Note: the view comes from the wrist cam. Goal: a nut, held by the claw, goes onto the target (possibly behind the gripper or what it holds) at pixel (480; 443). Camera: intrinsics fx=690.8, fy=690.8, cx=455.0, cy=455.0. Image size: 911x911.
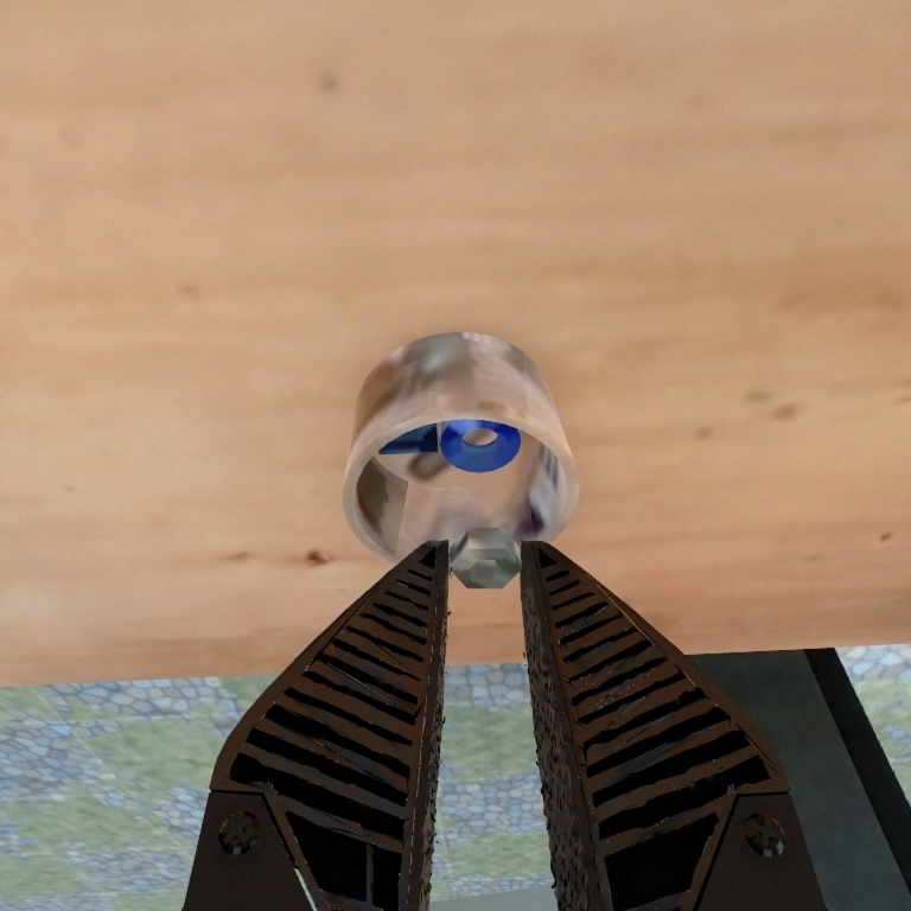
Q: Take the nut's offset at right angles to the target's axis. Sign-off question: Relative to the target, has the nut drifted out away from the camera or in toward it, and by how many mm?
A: Out away from the camera, 9 mm
